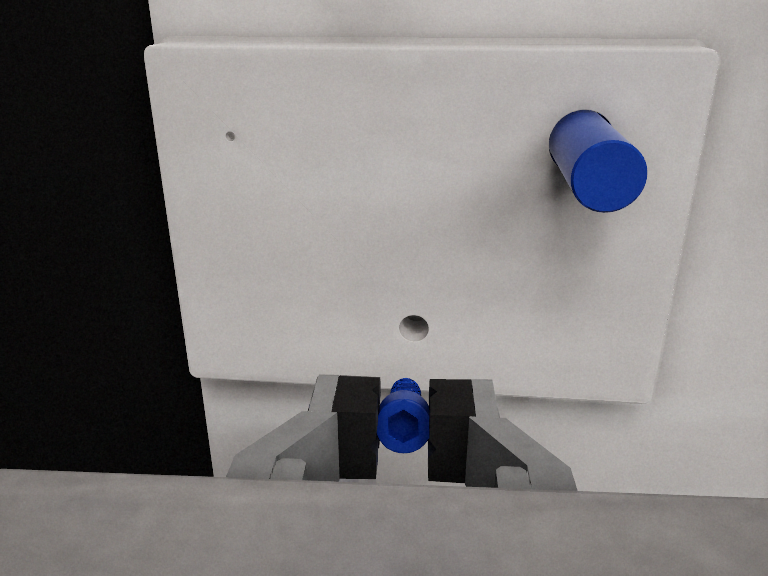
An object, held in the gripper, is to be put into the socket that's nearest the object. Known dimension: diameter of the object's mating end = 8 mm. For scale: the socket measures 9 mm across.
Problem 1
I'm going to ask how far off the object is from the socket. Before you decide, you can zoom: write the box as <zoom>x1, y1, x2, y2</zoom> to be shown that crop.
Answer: <zoom>270, 270, 550, 550</zoom>
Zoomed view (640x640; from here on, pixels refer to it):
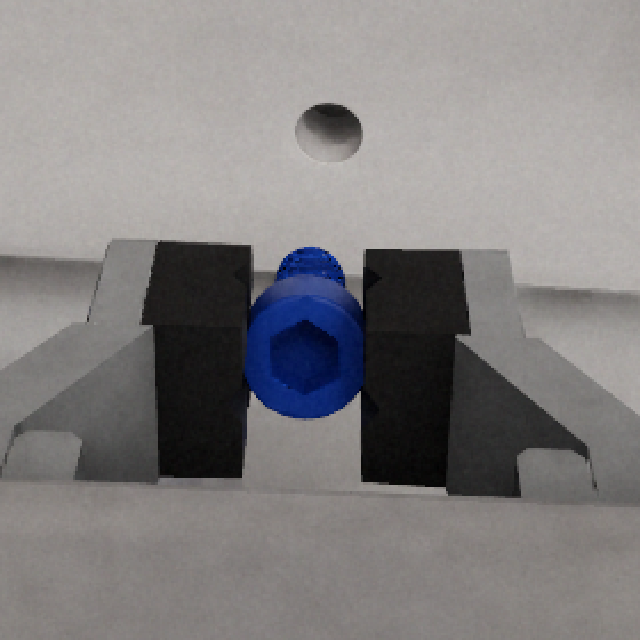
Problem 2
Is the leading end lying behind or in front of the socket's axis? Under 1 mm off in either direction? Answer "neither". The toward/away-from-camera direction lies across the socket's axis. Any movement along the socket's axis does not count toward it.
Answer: behind
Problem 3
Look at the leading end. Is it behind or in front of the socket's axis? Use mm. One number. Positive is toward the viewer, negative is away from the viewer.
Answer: -1.7
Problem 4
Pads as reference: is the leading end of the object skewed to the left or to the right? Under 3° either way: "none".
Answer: none
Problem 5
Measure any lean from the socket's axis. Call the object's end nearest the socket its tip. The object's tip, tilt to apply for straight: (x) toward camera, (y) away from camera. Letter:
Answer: x
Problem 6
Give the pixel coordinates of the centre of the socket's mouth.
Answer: (328, 134)
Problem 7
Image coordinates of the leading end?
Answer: (310, 280)
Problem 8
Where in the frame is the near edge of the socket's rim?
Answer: (333, 104)
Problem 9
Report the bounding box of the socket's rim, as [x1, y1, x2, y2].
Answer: [296, 104, 361, 163]
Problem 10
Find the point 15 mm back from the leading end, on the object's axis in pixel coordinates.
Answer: (307, 318)
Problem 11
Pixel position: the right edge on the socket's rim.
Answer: (362, 139)
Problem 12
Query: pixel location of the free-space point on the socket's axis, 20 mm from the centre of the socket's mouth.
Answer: (317, 209)
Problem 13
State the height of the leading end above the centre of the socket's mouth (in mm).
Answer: 33.2
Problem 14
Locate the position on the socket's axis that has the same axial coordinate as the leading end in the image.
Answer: (309, 268)
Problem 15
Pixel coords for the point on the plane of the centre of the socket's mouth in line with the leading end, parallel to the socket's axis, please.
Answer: (329, 145)
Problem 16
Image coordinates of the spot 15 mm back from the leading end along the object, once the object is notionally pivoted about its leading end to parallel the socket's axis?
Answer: (299, 358)
